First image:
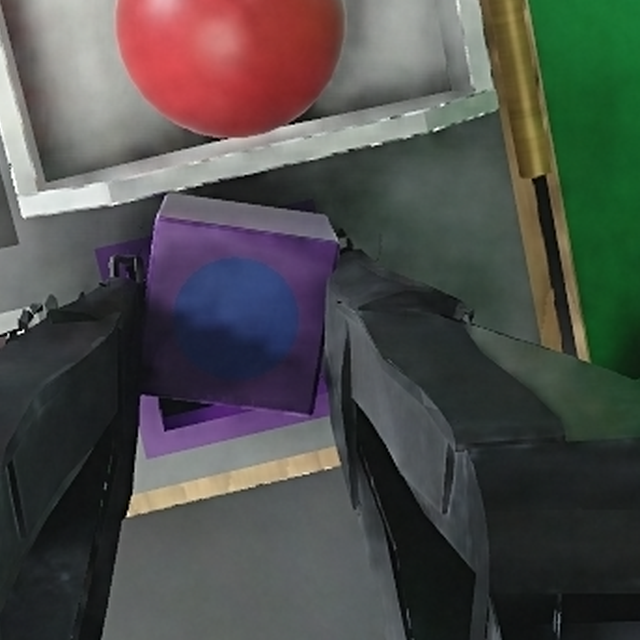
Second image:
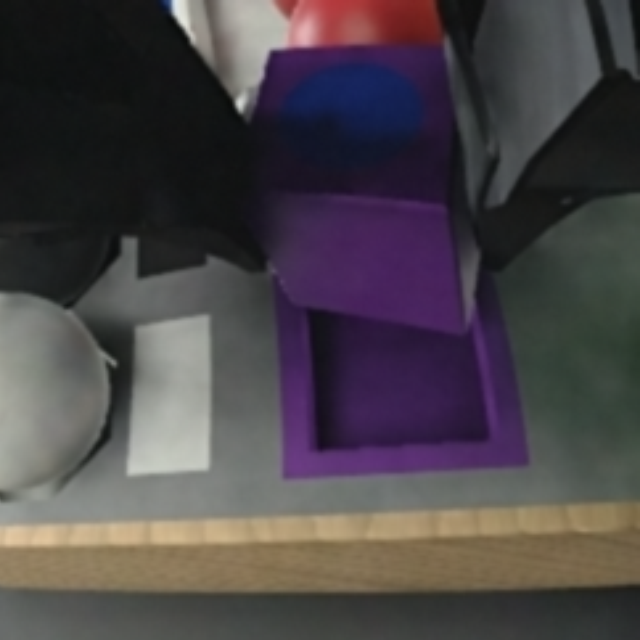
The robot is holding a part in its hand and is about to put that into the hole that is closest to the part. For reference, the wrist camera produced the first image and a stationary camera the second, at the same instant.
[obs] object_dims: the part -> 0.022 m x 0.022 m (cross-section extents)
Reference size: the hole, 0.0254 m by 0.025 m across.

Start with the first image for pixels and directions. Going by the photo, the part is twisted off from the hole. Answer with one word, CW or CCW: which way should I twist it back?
CCW

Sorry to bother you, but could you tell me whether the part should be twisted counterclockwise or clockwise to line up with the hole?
Counterclockwise

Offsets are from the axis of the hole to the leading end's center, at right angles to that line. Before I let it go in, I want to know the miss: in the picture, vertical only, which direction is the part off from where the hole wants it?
Up

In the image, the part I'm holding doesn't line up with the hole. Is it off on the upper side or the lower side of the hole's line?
upper

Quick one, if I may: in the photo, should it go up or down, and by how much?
Down, 8.9 mm

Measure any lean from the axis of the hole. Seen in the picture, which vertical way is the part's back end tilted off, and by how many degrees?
Down, 2°

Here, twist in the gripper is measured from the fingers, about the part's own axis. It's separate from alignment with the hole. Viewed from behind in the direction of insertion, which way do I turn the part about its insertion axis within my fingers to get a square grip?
Anticlockwise

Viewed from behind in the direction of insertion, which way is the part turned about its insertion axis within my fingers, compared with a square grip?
Clockwise

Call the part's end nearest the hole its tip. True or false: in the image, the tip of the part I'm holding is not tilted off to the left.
True

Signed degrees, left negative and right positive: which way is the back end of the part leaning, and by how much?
-5°
